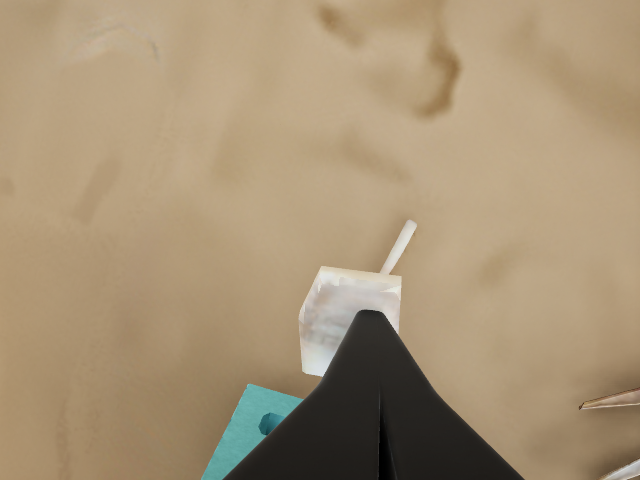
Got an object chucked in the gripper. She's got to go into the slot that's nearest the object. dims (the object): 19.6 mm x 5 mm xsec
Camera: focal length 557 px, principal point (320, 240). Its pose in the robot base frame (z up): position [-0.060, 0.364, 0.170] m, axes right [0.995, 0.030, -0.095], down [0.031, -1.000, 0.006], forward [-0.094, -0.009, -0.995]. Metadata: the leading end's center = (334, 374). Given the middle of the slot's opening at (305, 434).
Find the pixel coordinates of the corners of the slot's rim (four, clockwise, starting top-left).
(264, 410), (352, 436), (348, 460), (255, 432)
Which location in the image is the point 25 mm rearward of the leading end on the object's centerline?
(362, 280)
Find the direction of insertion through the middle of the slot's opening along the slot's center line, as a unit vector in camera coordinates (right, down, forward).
[-0.20, 0.90, 0.39]
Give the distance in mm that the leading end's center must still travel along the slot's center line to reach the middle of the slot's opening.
26.8 mm
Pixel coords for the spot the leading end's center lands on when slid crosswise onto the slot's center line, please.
(328, 343)
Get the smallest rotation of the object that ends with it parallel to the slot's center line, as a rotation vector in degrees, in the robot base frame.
[-10, 2, 1]
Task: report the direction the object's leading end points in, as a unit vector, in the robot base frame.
[-0.22, -0.82, -0.53]
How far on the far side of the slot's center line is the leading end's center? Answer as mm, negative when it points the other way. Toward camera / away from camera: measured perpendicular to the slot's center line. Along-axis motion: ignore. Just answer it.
-10.5
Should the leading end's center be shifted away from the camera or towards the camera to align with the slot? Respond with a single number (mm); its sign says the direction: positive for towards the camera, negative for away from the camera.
-10.5
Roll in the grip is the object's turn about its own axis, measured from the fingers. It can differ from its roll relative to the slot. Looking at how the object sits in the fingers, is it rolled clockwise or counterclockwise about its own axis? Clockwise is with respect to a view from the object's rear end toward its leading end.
Clockwise
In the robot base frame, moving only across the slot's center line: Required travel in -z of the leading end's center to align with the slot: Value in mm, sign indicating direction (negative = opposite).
9.7
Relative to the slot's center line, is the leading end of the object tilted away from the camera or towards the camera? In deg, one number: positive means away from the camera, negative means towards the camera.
11
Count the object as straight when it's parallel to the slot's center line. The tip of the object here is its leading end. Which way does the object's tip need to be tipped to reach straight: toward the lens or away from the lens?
Toward the lens, by 11°.
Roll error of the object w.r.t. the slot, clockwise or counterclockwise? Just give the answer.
Counterclockwise
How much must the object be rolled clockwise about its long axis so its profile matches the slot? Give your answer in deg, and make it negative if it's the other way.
5
